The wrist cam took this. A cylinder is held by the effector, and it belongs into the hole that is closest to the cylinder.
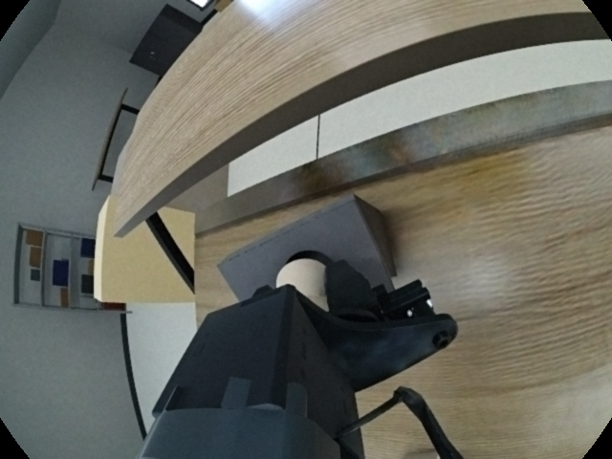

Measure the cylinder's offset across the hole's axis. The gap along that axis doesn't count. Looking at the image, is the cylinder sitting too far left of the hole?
Yes
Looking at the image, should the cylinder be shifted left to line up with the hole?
No
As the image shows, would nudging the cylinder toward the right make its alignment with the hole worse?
No
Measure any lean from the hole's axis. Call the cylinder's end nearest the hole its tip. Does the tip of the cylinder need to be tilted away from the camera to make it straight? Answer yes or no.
yes
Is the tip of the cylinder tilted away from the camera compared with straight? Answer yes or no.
no
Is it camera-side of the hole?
Yes.
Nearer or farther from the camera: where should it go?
farther
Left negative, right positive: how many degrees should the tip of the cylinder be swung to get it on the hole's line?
12°
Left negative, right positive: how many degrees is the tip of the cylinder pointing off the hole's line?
-12°
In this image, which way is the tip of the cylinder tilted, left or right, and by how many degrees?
Left, 12 degrees
